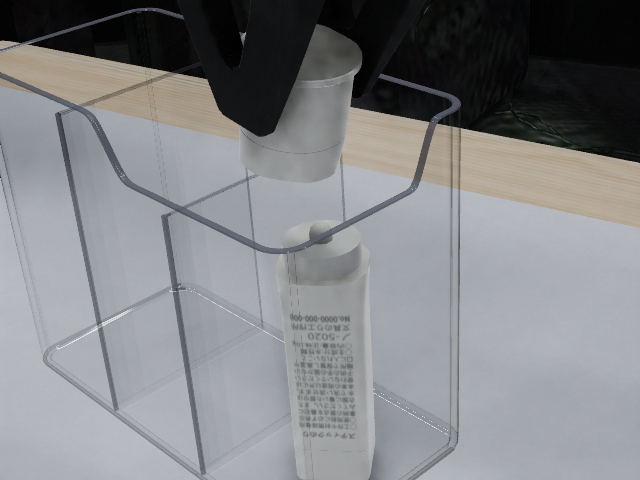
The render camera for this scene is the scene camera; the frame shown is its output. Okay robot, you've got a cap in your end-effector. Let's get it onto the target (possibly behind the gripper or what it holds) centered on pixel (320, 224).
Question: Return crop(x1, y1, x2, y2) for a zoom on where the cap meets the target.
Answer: crop(180, 50, 460, 330)
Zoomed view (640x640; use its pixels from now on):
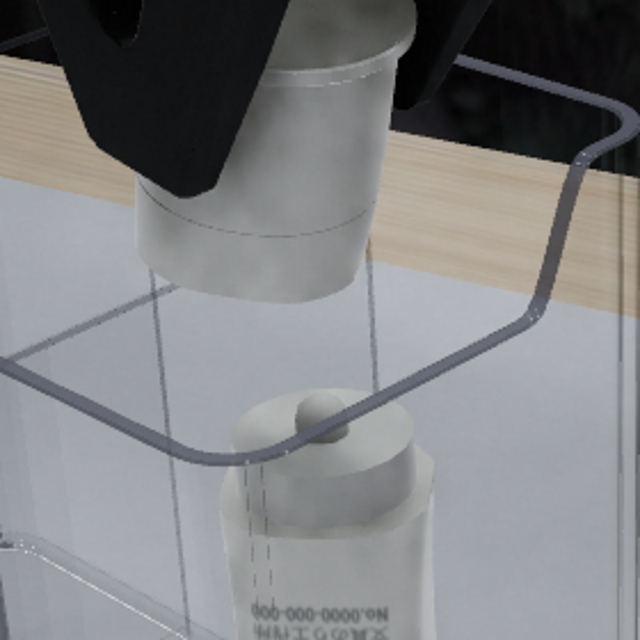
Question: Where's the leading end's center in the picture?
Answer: (253, 236)
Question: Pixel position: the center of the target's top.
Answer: (320, 398)
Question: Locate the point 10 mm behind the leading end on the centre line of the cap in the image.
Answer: (260, 149)
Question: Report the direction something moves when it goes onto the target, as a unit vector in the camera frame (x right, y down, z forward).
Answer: [0.06, 0.87, 0.48]
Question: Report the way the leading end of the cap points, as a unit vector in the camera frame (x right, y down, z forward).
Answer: [-0.09, 0.79, 0.61]
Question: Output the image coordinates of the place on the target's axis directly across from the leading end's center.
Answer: (308, 225)
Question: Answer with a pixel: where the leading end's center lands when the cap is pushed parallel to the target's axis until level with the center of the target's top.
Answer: (267, 410)
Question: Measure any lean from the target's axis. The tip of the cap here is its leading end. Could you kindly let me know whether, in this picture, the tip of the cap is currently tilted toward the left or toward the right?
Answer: The tip is tilted toward the left.
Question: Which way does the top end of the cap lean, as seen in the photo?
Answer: Right
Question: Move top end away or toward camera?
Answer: away
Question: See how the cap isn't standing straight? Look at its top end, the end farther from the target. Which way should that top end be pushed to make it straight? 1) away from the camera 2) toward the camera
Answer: 1
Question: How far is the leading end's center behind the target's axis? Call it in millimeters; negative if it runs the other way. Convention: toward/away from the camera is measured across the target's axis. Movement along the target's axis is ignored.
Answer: -2
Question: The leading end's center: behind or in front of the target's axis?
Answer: in front
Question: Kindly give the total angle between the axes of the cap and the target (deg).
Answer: 12
